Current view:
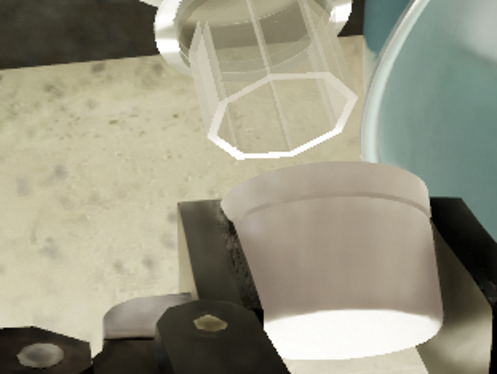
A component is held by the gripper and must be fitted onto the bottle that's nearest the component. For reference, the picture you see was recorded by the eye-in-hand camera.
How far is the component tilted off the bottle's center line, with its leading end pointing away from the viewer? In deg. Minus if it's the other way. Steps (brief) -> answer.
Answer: Leading end at (322, 200)
10 mm back along its center line: (329, 267)
If it were straight, that would be at (340, 262)
The difference has a component of 3.7 px away from the viewer
At about 3.1 px/mm, that's 3.7 / 3.1 = 1.2 mm
Its tail end leans asin(1.2 / 10) = 7° that way, so its leading end points toward the viewer
Final answer: -7

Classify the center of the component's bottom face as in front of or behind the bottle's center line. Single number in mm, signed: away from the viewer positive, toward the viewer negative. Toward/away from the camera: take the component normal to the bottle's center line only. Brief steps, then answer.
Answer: Leading end at (322, 200), bottle at (281, 117)
Gap along the axis ≈ 17.9 mm
Pushed straight on, it lands at (292, 100)
Its miss has a component of 13.4 px toward the viewer
Scale that way ≈ 3.53 px/mm
Offset = 13.4 / 3.53 = 3.8 mm
Final answer: -3.8

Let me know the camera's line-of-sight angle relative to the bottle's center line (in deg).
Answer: 57

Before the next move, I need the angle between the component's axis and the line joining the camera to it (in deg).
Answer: 69

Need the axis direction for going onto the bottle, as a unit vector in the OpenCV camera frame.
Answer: [-0.13, -0.80, 0.58]

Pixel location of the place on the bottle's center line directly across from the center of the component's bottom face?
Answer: (310, 216)
